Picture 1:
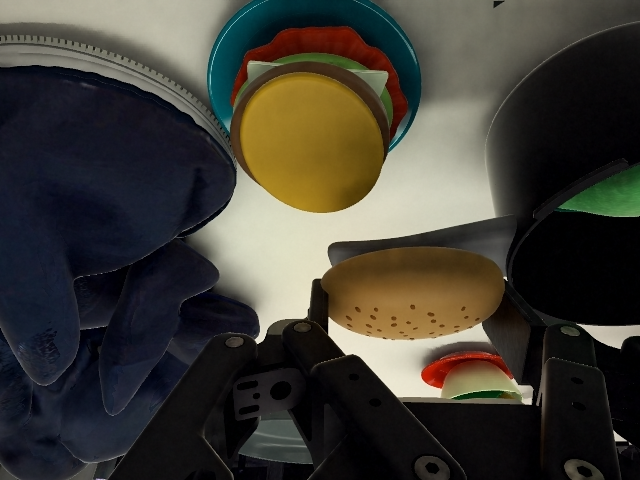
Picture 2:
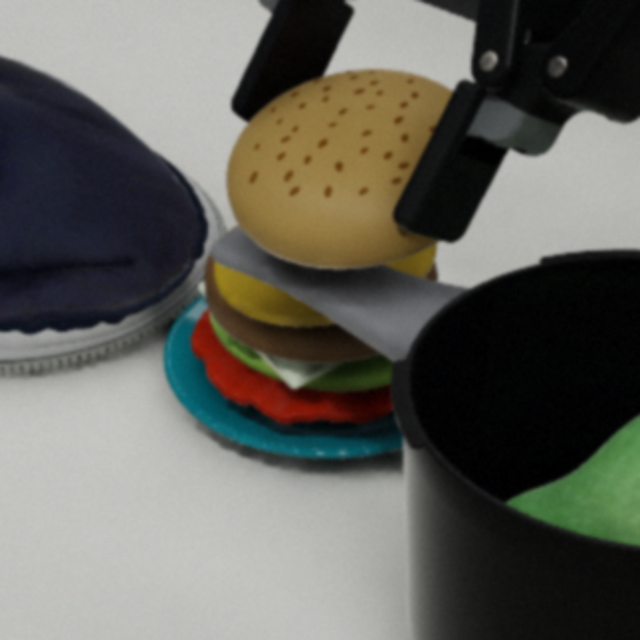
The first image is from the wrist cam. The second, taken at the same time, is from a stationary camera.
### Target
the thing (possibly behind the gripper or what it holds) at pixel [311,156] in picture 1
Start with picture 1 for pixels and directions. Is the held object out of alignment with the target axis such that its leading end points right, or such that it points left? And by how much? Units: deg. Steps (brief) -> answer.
Leading end at (407,280)
20 mm back along its center line: (411,332)
If it were straight, that would be at (412,327)
The difference has a component of 0.9 px right
At about 2.82 px/mm, that's 0.9 / 2.82 = 0.3 mm
Its back end leans asin(0.3 / 20) = 1° that way, so its leading end points left
So: 1° left

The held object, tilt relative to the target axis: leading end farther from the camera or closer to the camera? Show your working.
If it were straight, the held object would be seen about 57° from end-on
It's seen about 70° from end-on
Its back end leans 70 - 57 = 13° farther from the camera, so its leading end points closer to the camera
So: Closer

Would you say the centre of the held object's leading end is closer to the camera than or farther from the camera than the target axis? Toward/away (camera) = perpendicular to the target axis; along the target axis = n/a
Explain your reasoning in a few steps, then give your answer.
Picture 1: leading end at (407,280), target at (311,156)
Picture 2: leading end at (360,182), target at (326,247)
Let g be the gap along the axis, d the offset away from picture 1's camera, and s the offset to the right in picture 1
s ≈ 37.4 mm
In picture 1 it looks 43.5 mm out along the axis: 0.66 g + 0.75 d - 0.12 s = 43.5
In picture 2 it looks 16.8 mm out along the axis: 0.84 g - 0.36 d - 0.41 s = 16.8
Solving: g = 47.7 mm, d = 22.0 mm
So: Farther
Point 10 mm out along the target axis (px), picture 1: (310,172)
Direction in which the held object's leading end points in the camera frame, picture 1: [0.01, -0.90, 0.43]
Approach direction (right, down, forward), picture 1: [0.04, -0.79, 0.62]
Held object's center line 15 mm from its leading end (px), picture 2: (351,137)
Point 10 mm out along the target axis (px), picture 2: (326,218)
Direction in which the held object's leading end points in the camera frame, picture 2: [0.19, 0.70, 0.68]
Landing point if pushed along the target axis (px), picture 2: (356,332)
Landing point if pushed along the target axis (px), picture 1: (398,191)

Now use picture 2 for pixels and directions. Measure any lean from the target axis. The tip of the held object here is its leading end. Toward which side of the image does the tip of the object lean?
Right

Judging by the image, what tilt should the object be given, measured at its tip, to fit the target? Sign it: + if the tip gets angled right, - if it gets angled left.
-9°
